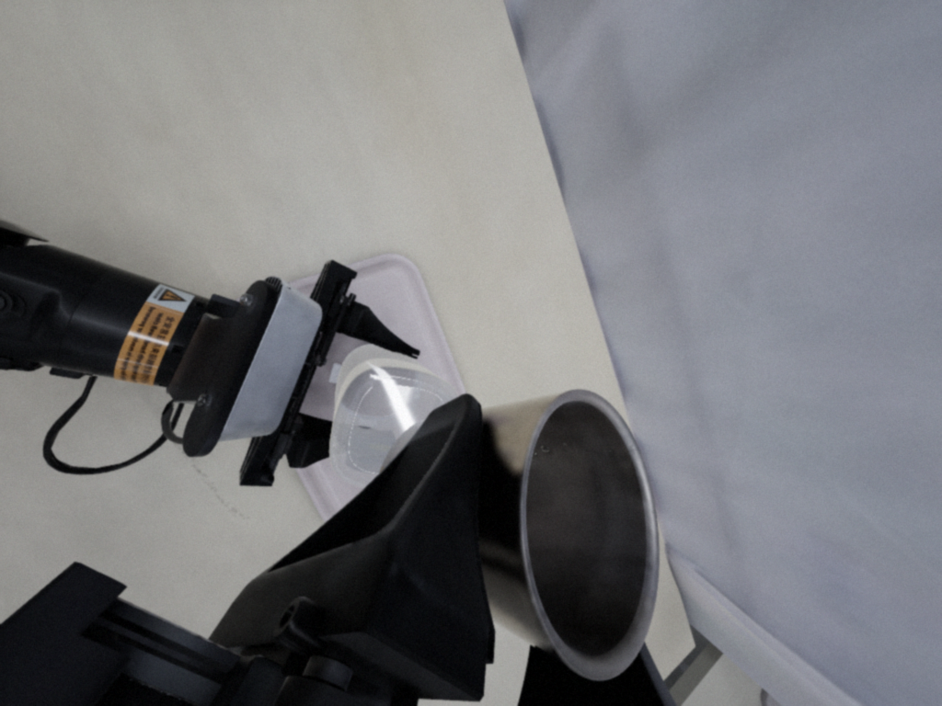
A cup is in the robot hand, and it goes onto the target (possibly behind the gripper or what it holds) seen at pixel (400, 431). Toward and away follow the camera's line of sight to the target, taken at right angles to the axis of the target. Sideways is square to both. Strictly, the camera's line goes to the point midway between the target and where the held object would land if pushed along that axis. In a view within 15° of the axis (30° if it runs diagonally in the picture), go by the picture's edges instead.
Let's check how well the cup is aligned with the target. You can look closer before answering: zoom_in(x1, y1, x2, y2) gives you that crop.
zoom_in(270, 196, 780, 706)
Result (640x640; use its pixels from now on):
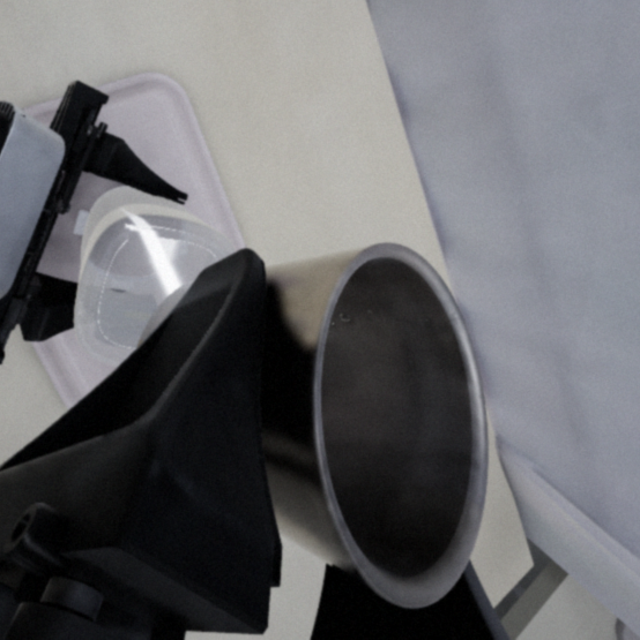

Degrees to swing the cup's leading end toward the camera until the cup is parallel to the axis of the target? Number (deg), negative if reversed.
9

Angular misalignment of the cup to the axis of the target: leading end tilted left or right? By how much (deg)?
26° left

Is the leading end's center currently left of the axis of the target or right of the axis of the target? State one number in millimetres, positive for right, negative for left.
6.8

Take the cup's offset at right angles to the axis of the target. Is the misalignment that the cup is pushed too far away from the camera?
Yes

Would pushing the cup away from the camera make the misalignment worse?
Yes
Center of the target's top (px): [163, 296]
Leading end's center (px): [219, 367]
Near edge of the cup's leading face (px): [174, 291]
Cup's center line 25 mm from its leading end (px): [261, 373]
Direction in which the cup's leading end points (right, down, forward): [-0.63, 0.26, 0.73]
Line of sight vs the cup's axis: 35°
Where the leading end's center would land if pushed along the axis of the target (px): [206, 345]
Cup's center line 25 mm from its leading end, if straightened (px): [240, 406]
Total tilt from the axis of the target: 27°
